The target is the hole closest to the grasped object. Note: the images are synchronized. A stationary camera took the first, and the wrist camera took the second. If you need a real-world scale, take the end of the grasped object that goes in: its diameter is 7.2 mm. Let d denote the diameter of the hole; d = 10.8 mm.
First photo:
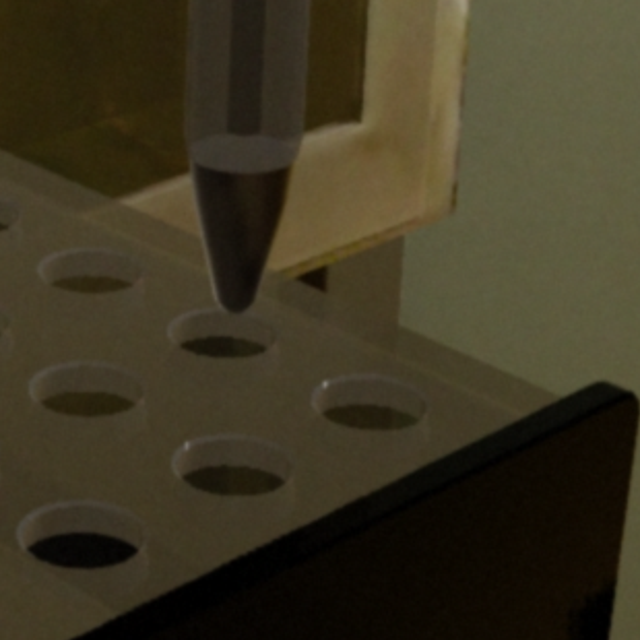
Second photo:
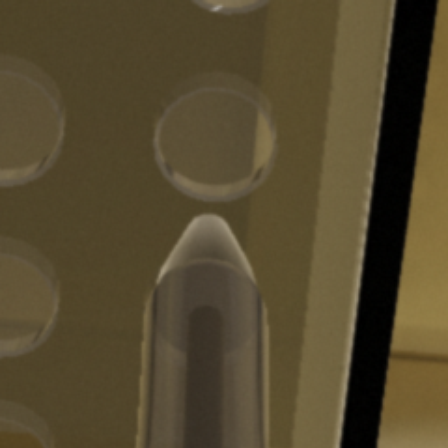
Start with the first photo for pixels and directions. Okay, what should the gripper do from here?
It's lined up and straight, so slide it straight in.
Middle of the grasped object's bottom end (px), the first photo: [235, 308]
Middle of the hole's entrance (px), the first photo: [234, 465]
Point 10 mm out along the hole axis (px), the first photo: [237, 370]
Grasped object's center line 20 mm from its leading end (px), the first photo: [244, 99]
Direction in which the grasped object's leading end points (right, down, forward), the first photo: [-0.01, 0.89, 0.46]
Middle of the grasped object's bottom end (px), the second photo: [208, 227]
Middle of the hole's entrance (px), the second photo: [215, 145]
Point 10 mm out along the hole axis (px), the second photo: [215, 195]
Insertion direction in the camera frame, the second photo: [-0.04, -0.66, 0.75]
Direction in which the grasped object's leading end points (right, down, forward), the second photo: [-0.03, -0.64, 0.77]
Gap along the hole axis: 16.2 mm
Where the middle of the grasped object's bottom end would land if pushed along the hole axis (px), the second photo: [209, 144]
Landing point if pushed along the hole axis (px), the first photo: [230, 462]
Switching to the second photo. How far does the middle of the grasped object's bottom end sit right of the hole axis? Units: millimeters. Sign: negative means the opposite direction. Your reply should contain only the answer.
-0.6
